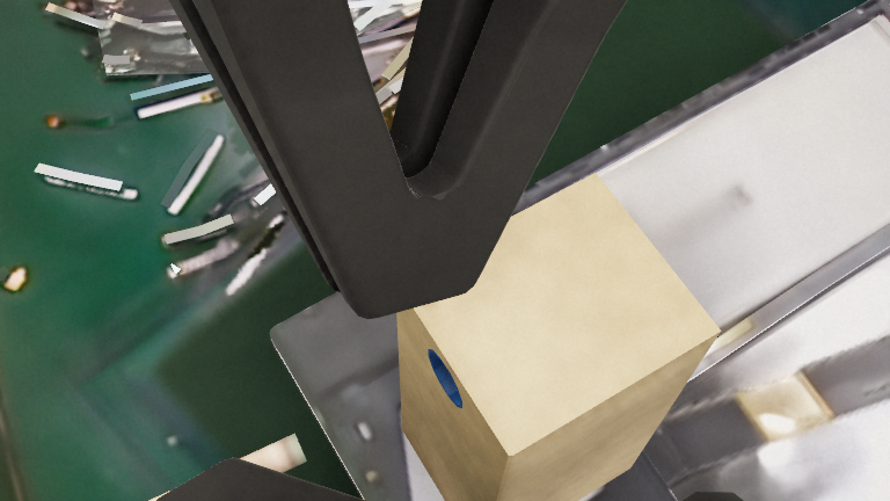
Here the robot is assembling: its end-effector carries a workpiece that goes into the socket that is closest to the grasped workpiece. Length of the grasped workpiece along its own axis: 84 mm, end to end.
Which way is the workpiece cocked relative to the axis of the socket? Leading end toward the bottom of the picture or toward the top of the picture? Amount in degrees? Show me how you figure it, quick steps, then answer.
Leading end at (300, 447)
10 mm back along its center line: (241, 475)
If it were straight, that would be at (243, 479)
The difference has a component of 5.0 px toward the top of the picture
At about 6.49 px/mm, that's 5.0 / 6.49 = 0.8 mm
Its tail end leans asin(0.8 / 10) = 5° that way, so its leading end points toward the bottom of the picture
=> 5° down
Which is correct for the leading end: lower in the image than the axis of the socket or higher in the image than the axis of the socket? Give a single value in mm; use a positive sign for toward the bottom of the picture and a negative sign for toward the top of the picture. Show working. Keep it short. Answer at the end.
Leading end at (300, 447), socket at (445, 378)
Gap along the axis ≈ 25.9 mm
Pushed straight in, it lands at (442, 368)
Its miss has a component of 10.2 px toward the top of the picture
Scale that way ≈ 6.11 px/mm
Offset = 10.2 / 6.11 = 1.7 mm
=> -1.7
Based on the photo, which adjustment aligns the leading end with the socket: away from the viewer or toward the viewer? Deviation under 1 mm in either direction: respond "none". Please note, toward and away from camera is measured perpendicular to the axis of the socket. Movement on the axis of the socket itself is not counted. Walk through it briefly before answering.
Leading end at (300, 447), socket at (445, 378)
Gap along the axis ≈ 25.9 mm
Pushed straight in, it lands at (442, 368)
Its miss has a component of 2.4 px toward the viewer
Scale that way ≈ 1.25 px/mm
Offset = 2.4 / 1.25 = 1.9 mm
=> Away
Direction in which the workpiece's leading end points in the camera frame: [0.90, -0.39, 0.18]
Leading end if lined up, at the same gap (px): (305, 457)
